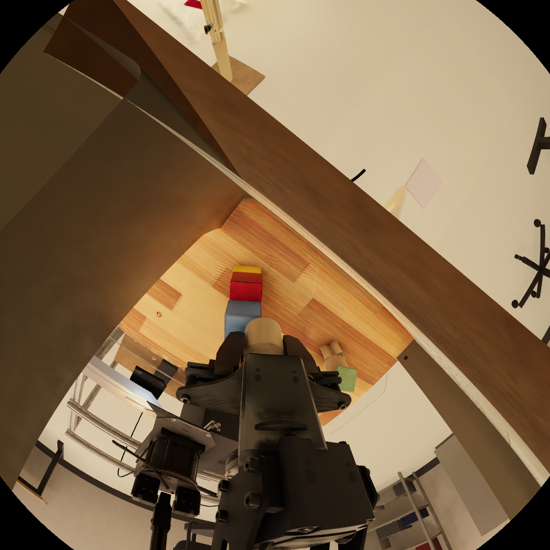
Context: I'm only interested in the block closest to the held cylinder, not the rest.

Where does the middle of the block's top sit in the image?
(242, 331)
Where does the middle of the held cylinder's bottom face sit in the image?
(263, 331)
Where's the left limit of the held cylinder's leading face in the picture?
(244, 331)
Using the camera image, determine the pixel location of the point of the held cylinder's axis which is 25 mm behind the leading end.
(263, 353)
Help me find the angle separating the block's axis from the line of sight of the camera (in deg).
32°
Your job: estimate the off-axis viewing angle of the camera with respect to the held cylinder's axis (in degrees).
40°
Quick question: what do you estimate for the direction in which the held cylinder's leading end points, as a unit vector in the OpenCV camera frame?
[-0.06, -0.44, 0.90]
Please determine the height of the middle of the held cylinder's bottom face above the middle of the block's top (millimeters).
2.4 mm
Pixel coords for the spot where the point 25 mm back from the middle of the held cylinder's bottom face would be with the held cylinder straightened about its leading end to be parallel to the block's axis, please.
(264, 349)
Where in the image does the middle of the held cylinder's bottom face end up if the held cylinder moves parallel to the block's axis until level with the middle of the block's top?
(262, 329)
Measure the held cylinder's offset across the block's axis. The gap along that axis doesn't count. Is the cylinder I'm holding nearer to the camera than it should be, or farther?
It's nearer than it should be.
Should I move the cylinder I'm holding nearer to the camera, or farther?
I should move it farther.
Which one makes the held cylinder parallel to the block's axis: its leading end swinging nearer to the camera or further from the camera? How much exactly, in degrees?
Further, 8°
